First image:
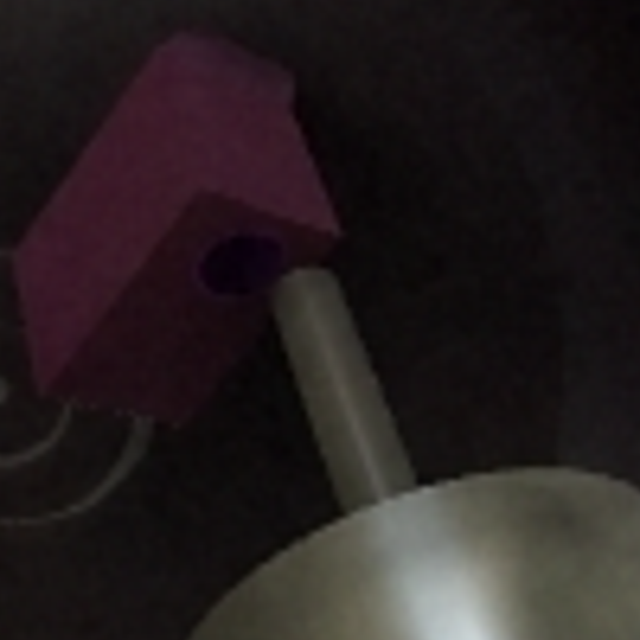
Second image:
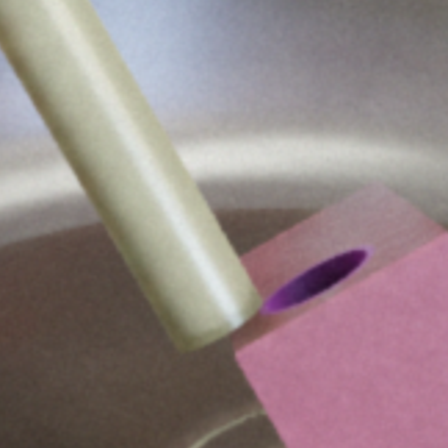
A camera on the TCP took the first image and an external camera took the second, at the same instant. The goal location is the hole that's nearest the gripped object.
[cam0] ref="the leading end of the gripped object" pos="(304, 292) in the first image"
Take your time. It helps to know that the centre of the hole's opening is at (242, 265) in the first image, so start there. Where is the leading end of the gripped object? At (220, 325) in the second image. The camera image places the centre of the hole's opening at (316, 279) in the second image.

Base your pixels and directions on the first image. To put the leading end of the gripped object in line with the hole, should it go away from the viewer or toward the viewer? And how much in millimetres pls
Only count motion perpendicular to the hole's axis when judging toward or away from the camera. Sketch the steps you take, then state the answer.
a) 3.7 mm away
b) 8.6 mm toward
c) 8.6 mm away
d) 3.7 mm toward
The first image: leading end at (304, 292), hole at (242, 265)
The second image: leading end at (220, 325), hole at (316, 279)
Let g be the gap along the axis, d the offset away from the first image's camera, and s the offset to the right in the first image
s ≈ 6.7 mm
In the first image it looks 6.3 mm out along the axis: 0.72 g + 0.69 d - 0.02 s = 6.3
In the second image it looks 0.8 mm out along the axis: 0.97 g + 0.15 d - 0.17 s = 0.8
Solving: g = 0.7 mm, d = 8.6 mm
=> b
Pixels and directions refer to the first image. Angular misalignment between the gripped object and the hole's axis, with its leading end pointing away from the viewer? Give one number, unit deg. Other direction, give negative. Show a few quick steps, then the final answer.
If it were straight, the gripped object would be seen about 48° from end-on
It's seen about 48° from end-on
Its back end leans 48 - 48 = 0°
=> 0
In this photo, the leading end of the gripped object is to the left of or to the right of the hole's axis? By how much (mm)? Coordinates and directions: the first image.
6.7 mm right
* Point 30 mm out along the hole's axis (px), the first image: (298, 432)
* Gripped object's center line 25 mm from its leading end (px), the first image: (353, 427)
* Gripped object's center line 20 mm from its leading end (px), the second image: (121, 156)
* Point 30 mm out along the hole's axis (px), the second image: (171, 19)
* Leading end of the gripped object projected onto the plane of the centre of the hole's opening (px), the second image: (223, 330)
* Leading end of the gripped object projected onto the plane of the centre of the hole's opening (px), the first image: (302, 289)
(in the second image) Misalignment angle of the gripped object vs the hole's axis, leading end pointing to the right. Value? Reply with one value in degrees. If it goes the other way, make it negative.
0
